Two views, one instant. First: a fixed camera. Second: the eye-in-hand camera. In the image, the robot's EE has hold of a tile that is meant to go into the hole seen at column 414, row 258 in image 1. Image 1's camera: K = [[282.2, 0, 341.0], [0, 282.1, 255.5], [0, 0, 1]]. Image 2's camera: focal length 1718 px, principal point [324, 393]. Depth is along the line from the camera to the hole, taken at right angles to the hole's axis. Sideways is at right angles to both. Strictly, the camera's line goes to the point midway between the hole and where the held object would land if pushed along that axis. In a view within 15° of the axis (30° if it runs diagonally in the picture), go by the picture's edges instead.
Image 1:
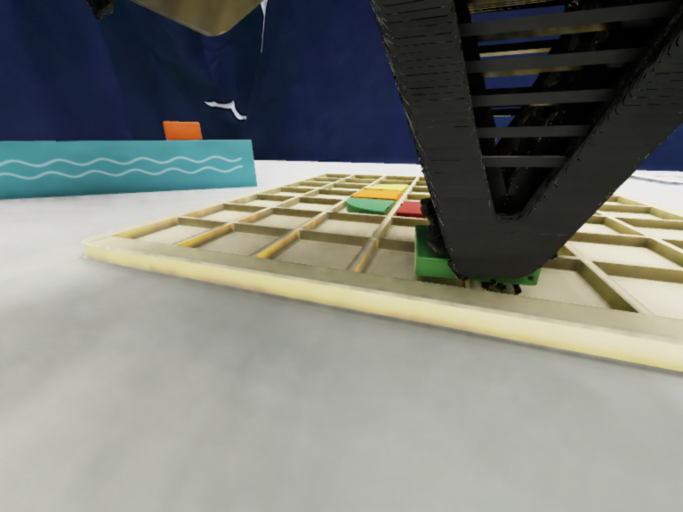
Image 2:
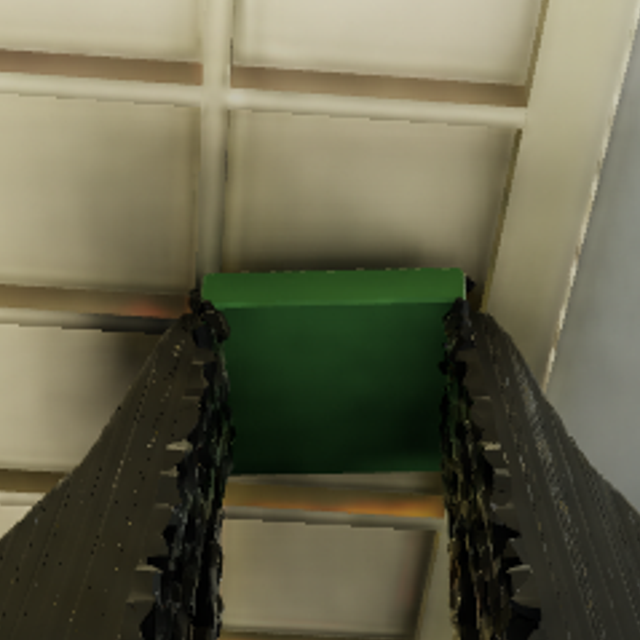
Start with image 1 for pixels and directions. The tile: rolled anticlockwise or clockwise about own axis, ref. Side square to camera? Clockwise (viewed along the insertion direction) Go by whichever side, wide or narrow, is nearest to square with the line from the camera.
Anticlockwise

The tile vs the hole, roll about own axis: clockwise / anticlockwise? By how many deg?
Anticlockwise, 6°

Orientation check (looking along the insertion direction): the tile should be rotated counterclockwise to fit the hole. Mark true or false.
False
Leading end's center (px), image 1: [464, 258]
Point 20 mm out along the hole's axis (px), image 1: [421, 185]
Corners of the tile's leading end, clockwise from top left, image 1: [414, 238], [503, 244], [537, 286], [414, 275]
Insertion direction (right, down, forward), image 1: [0.01, 0.92, 0.38]
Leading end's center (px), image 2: [336, 360]
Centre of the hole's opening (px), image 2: [336, 433]
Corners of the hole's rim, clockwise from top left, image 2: [215, 335], [478, 354], [445, 520], [208, 504]
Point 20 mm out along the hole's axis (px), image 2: [332, 578]
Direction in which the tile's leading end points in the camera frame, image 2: [0.00, -0.73, 0.68]
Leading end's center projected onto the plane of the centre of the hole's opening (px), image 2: [337, 350]
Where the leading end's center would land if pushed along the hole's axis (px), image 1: [463, 263]
